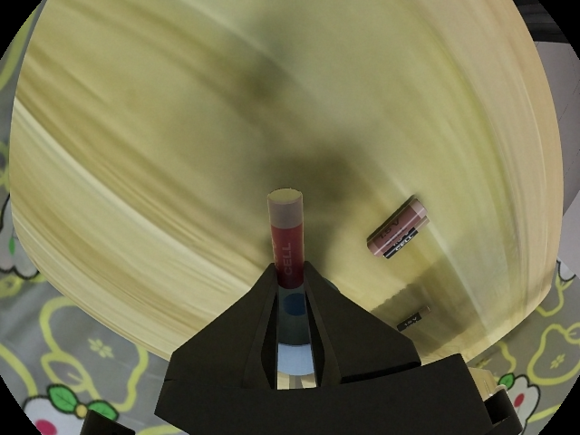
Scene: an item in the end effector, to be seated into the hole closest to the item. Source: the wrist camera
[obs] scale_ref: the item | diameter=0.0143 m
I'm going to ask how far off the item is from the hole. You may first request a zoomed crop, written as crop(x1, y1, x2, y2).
crop(220, 210, 370, 360)
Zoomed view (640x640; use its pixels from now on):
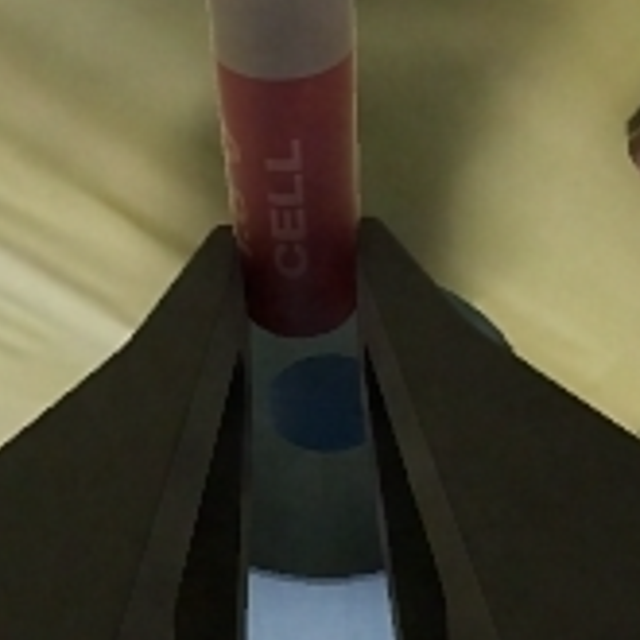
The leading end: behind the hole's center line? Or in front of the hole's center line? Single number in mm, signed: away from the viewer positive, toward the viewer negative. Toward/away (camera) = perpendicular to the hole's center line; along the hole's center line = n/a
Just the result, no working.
2.8
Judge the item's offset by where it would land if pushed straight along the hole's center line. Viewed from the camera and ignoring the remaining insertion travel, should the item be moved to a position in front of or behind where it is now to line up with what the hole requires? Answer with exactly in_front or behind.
in_front
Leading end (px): (301, 304)
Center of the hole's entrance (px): (328, 401)
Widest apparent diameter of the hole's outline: 126 px
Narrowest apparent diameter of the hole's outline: 98 px
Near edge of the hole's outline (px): (331, 452)
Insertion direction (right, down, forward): [0.04, 0.86, 0.51]
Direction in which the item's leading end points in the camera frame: [0.05, 0.85, 0.52]
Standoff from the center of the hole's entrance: 16.7 mm
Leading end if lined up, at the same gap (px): (325, 319)
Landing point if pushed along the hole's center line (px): (306, 386)
